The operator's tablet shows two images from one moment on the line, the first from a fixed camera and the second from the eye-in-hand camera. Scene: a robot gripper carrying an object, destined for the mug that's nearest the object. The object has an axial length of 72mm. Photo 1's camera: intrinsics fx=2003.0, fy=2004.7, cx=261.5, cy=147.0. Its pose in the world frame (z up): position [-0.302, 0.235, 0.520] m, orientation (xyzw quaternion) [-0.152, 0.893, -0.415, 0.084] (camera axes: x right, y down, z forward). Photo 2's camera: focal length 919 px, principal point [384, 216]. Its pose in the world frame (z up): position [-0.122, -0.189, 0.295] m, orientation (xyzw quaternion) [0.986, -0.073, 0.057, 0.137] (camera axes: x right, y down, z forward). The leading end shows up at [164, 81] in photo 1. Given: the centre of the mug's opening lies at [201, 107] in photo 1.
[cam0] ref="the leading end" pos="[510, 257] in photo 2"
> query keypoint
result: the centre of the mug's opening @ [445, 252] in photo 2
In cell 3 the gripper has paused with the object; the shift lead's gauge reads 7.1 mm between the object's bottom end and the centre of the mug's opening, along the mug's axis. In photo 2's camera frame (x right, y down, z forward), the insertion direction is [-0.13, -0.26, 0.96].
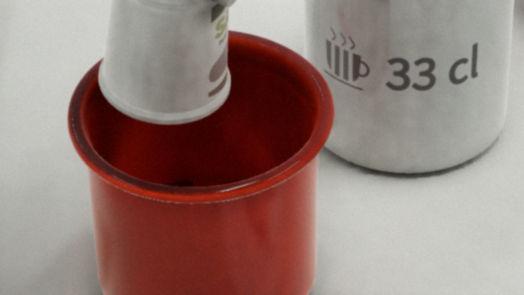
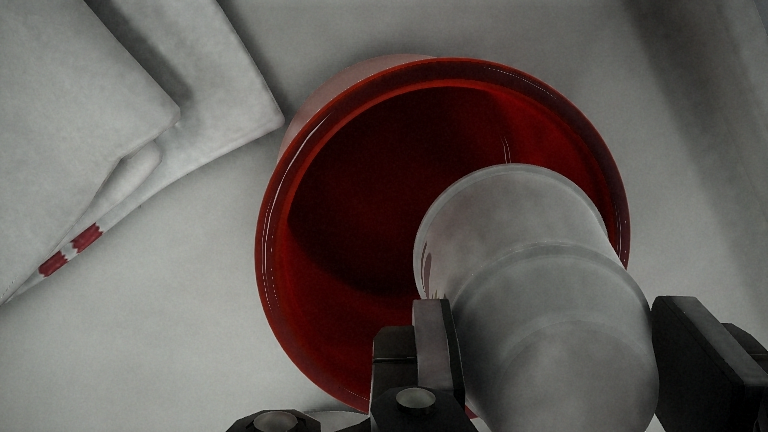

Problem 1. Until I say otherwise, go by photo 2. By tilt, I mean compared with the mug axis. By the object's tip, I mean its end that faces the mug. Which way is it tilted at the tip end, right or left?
right

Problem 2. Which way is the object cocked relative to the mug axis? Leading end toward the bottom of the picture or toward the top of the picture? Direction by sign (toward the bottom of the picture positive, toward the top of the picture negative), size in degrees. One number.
-1

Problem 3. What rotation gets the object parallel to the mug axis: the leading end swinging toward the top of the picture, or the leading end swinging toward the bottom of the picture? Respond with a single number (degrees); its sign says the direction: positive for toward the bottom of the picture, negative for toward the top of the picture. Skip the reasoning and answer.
1

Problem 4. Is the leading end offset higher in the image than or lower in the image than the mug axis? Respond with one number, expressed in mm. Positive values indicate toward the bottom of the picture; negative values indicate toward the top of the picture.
-0.4
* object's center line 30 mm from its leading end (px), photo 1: [169, 13]
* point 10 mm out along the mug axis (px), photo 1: [200, 85]
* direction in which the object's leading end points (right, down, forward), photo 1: [-0.09, 0.74, 0.67]
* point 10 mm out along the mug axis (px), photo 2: [454, 265]
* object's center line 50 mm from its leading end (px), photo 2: [550, 346]
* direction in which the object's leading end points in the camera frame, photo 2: [-0.01, -0.28, 0.96]
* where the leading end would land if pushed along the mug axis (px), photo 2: [502, 248]
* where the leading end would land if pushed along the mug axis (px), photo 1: [165, 97]

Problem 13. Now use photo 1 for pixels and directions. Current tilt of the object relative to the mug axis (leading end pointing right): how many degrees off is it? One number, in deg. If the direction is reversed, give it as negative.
-6

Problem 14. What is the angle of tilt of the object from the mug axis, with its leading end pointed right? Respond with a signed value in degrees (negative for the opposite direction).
-6
